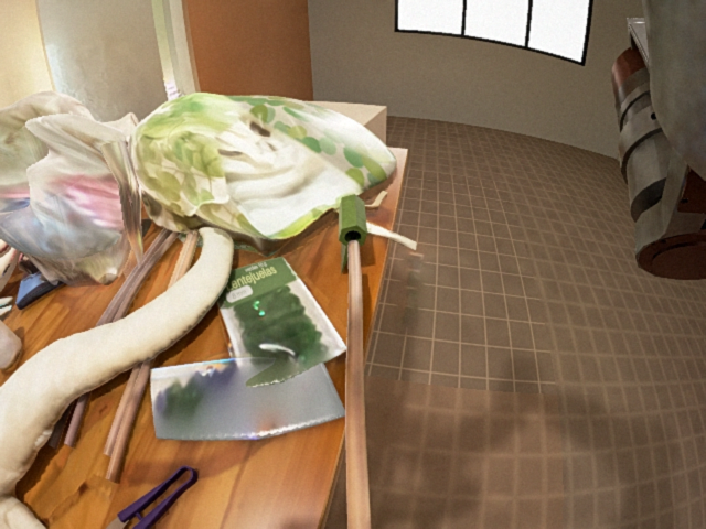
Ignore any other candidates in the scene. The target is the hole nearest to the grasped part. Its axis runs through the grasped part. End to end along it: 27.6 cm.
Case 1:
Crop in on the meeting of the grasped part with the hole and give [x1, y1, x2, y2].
[280, 180, 400, 300]
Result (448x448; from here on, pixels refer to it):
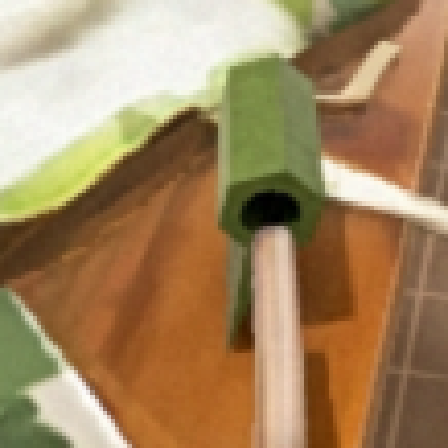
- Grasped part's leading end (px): (272, 242)
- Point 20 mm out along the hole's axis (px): (273, 271)
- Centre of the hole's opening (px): (271, 214)
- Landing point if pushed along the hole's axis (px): (271, 204)

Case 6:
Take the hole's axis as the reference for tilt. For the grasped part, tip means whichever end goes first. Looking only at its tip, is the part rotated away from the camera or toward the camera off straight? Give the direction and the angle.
Away from the camera, 6°
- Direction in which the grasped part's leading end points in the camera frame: [-0.02, -0.59, 0.81]
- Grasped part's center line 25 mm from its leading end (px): (275, 309)
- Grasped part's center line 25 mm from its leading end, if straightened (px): (276, 320)
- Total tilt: 6 degrees
